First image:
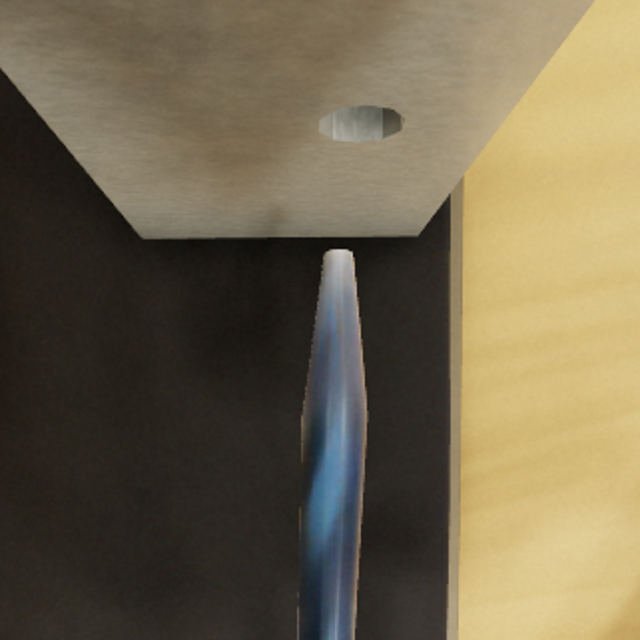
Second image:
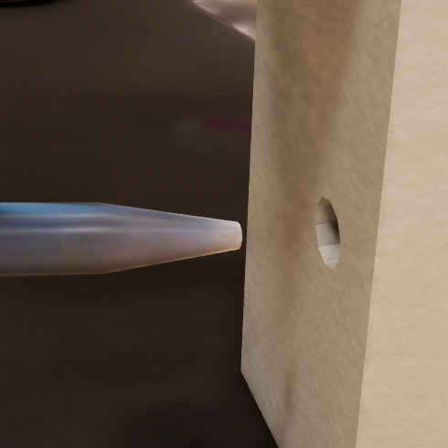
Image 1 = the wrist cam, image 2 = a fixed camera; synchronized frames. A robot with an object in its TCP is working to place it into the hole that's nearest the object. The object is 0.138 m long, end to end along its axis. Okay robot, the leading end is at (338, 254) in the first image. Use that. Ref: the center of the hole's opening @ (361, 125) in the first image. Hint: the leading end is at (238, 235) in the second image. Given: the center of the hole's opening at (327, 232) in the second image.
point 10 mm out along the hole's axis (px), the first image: (360, 227)
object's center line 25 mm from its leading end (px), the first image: (335, 456)
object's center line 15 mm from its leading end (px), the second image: (134, 238)
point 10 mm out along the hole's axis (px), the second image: (262, 241)
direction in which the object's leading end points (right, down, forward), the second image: [0.89, -0.02, 0.45]
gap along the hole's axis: 12.8 mm
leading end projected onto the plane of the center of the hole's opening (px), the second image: (320, 225)
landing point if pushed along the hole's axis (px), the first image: (338, 126)
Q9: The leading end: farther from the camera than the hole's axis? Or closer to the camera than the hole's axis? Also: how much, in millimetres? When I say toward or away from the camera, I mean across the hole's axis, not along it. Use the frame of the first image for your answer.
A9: 0.1 mm farther
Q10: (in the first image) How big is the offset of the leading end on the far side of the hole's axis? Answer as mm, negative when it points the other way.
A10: 0.1
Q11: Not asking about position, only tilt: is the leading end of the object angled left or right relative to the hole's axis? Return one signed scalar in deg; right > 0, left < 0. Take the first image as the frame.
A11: 0.8
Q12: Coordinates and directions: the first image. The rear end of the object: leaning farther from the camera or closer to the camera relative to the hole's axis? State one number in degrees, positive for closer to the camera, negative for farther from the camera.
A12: 5.6
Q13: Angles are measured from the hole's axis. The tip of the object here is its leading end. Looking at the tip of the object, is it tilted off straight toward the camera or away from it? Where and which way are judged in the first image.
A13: Away
